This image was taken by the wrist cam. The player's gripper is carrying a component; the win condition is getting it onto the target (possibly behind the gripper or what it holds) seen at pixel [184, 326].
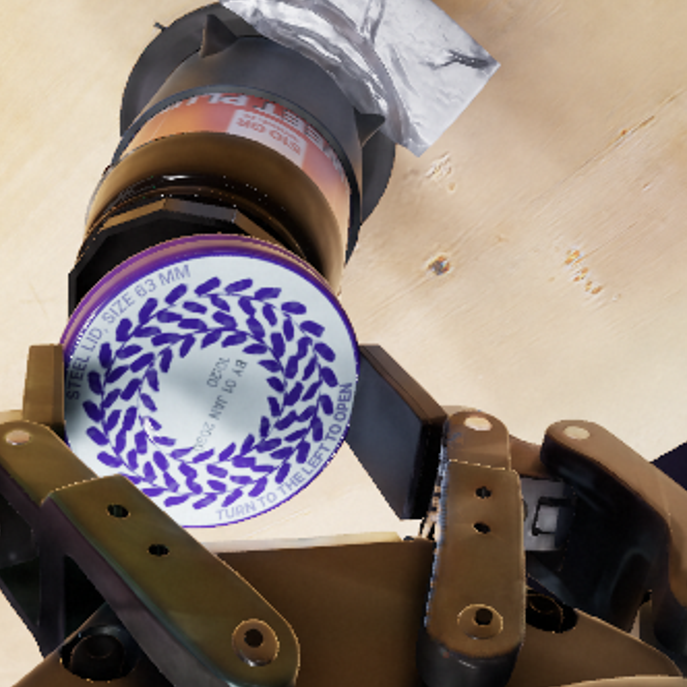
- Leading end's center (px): (207, 384)
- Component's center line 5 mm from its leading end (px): (211, 394)
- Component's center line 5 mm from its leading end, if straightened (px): (202, 398)
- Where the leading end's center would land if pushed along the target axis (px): (221, 341)
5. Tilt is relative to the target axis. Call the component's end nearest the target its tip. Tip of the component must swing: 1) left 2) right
2
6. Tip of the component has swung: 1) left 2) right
1
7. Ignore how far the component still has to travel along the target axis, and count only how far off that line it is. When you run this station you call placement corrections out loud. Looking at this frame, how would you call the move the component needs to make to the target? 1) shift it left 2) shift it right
1
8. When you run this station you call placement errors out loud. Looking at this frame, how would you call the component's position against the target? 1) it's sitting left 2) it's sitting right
2
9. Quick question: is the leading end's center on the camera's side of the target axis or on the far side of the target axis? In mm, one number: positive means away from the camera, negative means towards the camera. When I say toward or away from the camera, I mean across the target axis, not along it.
0.5
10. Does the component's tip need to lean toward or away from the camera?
It needs to lean toward the camera.
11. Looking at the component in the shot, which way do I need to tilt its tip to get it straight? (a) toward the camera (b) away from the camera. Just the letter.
a
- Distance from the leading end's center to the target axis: 9.2 mm
